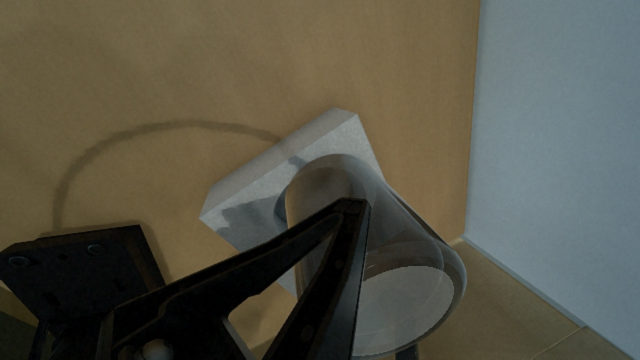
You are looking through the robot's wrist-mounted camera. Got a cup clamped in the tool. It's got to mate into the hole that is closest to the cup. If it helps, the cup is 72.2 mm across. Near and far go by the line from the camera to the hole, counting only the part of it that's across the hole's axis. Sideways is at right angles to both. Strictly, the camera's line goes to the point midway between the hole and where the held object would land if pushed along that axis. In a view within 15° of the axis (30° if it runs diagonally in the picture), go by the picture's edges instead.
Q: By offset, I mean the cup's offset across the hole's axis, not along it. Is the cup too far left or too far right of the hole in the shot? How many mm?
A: Right, 12.3 mm

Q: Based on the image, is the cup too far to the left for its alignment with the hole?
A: No

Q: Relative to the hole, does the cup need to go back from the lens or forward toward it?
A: Back from the lens, 8.2 mm.

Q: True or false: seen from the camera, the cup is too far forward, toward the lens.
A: True

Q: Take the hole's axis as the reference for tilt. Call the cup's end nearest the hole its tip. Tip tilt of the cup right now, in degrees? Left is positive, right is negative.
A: -5.4°
